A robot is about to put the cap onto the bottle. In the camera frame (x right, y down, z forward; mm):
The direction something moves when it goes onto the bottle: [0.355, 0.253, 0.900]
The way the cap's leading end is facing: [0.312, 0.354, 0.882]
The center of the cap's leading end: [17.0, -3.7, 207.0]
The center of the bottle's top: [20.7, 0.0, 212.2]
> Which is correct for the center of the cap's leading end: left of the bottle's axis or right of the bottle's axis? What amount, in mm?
1.2 mm left
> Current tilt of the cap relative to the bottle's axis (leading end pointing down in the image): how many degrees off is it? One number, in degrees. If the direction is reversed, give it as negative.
6
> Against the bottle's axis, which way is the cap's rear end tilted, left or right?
right
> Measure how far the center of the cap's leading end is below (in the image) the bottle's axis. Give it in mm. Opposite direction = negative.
-2.1
